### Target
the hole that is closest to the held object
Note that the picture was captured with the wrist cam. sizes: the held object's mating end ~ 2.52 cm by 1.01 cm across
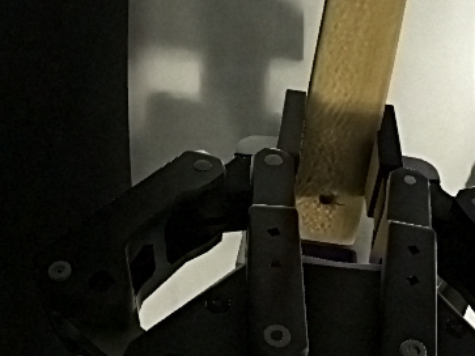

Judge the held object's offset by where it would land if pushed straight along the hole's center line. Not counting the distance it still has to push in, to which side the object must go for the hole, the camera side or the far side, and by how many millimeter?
To the camera side, 8.7 mm.
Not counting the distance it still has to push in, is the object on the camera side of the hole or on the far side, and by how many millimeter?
On the far side, 8.7 mm.
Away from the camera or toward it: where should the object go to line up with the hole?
Toward it
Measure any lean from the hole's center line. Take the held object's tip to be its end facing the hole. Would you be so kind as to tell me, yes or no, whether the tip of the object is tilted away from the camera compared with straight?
No
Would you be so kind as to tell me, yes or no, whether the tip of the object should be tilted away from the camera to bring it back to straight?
Yes
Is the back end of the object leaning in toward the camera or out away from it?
away
